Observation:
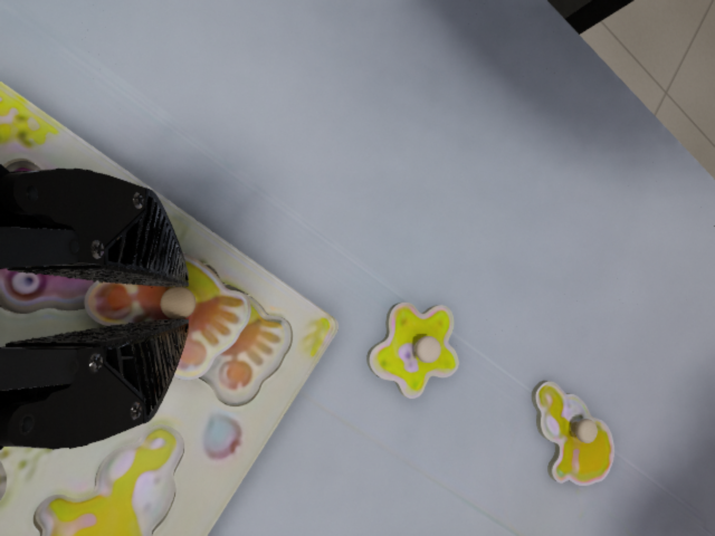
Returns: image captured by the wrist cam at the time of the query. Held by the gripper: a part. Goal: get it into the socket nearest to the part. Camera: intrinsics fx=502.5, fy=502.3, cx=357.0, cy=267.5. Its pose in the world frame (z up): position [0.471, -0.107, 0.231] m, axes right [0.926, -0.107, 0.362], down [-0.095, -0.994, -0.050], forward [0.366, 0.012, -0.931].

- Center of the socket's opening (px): (218, 336)
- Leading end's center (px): (171, 305)
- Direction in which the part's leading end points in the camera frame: [-0.36, 0.05, 0.93]
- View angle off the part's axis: 2 deg
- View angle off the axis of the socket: 7 deg

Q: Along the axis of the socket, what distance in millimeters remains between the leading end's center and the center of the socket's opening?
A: Unclear from nearly end-on: roughly 0 to 21 mm. A look from the side would help.
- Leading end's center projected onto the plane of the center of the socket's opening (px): (171, 305)
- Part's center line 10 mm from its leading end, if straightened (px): (172, 306)

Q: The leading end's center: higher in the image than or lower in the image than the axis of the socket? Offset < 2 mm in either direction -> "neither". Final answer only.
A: Higher

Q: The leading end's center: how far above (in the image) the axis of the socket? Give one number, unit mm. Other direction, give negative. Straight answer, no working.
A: 13.4

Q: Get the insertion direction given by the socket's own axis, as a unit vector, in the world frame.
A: [0.00, 0.00, -1.00]

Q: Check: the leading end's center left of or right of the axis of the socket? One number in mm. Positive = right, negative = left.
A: -19.3

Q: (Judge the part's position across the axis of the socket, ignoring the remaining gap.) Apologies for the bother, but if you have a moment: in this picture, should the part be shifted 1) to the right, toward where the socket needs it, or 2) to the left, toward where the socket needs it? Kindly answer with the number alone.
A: 1

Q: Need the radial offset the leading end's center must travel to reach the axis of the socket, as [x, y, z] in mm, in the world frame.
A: [17.6, -15.5, 0.0]

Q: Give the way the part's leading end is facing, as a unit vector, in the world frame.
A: [0.00, 0.00, -1.00]

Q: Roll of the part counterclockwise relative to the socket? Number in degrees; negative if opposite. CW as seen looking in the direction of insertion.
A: -2

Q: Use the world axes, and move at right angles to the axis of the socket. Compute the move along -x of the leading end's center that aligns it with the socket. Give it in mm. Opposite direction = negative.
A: -17.6
